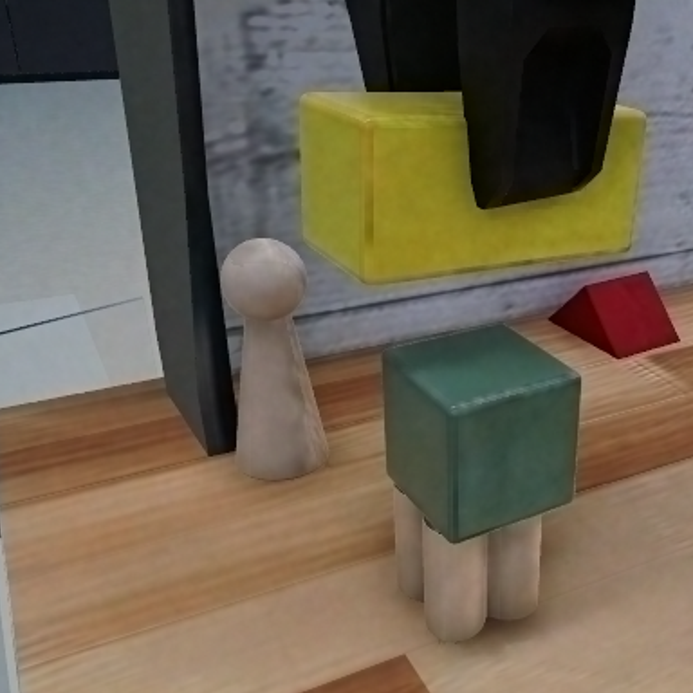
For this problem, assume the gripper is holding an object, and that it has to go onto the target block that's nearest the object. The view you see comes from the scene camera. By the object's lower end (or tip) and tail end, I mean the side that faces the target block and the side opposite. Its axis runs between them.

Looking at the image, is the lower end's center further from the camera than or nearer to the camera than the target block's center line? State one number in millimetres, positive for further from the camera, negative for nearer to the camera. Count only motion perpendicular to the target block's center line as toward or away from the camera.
20

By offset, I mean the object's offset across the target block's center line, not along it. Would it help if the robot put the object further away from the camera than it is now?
No

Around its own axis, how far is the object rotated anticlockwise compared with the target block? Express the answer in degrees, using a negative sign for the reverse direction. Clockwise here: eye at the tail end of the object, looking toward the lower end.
1

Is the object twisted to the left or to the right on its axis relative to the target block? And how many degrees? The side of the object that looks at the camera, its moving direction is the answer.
Right, 1°

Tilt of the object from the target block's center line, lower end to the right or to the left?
Left

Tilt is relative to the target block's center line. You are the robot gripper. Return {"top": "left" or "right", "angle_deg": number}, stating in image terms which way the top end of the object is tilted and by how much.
{"top": "right", "angle_deg": 2}

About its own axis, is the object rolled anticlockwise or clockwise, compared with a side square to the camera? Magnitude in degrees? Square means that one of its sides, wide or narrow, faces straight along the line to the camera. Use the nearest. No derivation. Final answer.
Anticlockwise, 32°

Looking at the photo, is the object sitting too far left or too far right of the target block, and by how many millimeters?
Too far left, 1 mm

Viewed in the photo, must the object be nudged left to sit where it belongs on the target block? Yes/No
No

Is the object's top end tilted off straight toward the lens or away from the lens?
Away from the lens, 2 degrees.

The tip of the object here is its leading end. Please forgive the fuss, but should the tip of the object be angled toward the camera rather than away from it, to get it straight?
No
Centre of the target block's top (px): [479, 359]
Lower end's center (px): [472, 249]
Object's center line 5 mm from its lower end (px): [474, 225]
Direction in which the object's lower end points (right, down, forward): [-0.08, 0.91, 0.41]
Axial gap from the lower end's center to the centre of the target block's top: 15 mm
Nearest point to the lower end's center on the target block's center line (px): [480, 285]
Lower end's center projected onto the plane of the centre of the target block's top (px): [472, 318]
